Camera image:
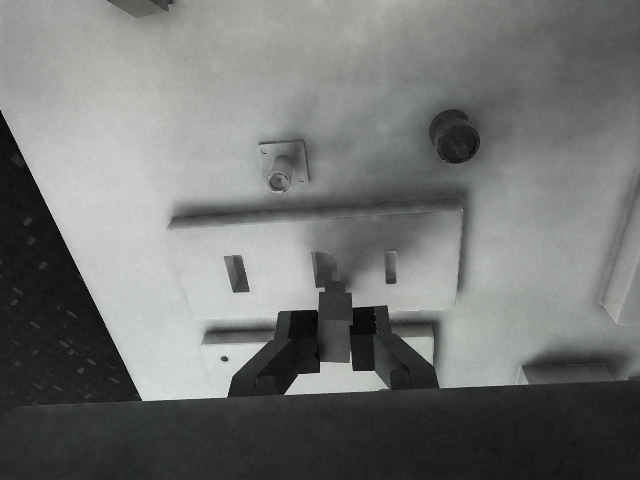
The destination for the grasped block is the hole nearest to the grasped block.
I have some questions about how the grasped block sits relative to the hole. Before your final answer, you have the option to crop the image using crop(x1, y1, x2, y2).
crop(260, 210, 420, 370)
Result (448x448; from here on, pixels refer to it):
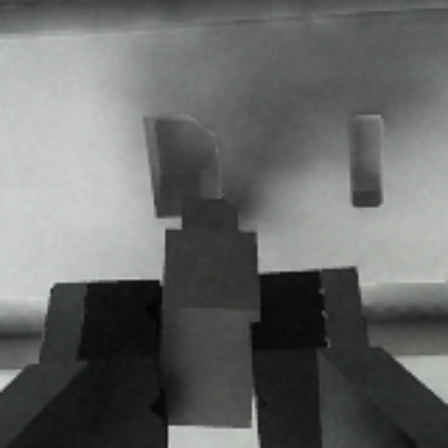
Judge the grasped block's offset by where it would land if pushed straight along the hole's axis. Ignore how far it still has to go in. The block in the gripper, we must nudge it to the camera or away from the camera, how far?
To the camera, 8.4 mm.
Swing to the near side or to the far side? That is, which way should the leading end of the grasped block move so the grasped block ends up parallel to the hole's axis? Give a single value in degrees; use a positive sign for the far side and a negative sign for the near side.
-1
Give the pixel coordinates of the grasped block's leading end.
x=208, y=242
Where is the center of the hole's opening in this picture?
x=183, y=168
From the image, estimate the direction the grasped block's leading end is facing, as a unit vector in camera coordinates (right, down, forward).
[0.03, -0.53, 0.85]
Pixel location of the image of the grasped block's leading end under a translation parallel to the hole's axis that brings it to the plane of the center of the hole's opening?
x=209, y=213
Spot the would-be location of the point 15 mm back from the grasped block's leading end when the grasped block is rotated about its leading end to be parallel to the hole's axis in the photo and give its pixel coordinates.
x=205, y=314
